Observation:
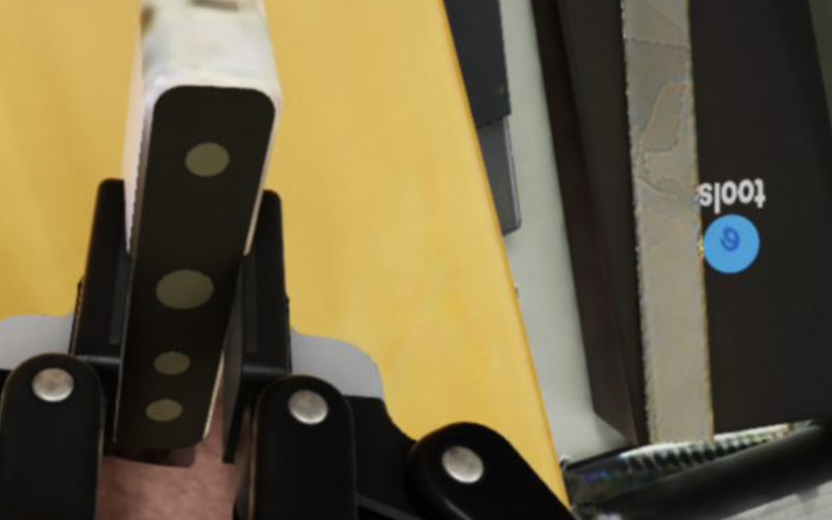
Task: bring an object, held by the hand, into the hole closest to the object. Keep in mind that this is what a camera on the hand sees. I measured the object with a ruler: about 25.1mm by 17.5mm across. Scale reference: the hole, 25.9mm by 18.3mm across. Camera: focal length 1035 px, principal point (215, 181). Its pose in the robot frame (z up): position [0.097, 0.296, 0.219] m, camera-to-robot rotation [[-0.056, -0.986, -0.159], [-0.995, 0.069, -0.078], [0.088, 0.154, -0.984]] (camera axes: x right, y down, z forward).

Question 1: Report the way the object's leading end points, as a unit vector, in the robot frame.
[-0.82, 0.13, -0.56]

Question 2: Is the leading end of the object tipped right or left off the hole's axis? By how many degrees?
right, 4 degrees

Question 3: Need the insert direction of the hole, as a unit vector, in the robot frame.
[-0.86, 0.25, -0.44]

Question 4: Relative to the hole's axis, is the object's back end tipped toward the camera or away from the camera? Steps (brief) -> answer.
If it were straight, the object would be seen about 45° from end-on
It's seen about 36° from end-on
Its back end leans 45 - 36 = 9° toward the camera, so its leading end points away from the camera
Final answer: toward

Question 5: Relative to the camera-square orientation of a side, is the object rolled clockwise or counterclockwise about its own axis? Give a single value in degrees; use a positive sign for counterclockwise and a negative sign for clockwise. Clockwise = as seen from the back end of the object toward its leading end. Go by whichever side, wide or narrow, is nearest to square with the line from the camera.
+10

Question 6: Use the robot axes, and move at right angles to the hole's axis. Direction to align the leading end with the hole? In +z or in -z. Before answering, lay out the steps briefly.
Move right ≈ 0.0 mm, along [-0.33, -0.94, 0.13]
Move away from the camera ≈ 2.5 mm, along [0.38, -0.26, -0.89]
z: 0.0 × 0.13 + 2.5 × -0.89 = -2.2 mm
Final answer: -z

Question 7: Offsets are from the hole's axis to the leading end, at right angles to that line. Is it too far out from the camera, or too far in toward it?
Too far in toward the camera, 2.5 mm.

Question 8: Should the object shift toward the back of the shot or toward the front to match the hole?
Toward the back

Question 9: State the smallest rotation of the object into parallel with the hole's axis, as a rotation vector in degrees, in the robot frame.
[5, 7, -5]

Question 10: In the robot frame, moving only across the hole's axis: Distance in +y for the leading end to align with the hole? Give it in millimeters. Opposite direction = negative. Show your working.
Move right ≈ 0.0 mm, along [-0.33, -0.94, 0.13]
Move away from the camera ≈ 2.5 mm, along [0.38, -0.26, -0.89]
y: 0.0 × -0.94 + 2.5 × -0.26 = -0.6 mm
Final answer: -0.6

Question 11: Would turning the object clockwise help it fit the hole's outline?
Yes.

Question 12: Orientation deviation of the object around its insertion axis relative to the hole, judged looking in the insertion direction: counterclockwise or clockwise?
counterclockwise

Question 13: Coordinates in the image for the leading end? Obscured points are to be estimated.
(153, 392)

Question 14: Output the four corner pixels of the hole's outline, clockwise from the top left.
(106, 351), (197, 367), (195, 471), (93, 454)

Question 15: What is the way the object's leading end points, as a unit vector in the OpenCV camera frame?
[-0.13, 0.73, 0.67]

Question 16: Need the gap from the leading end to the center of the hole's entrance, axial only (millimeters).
6.7 mm

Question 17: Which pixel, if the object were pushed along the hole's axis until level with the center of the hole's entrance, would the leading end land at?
(146, 418)

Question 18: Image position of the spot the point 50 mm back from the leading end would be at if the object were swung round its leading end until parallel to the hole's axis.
(218, 170)
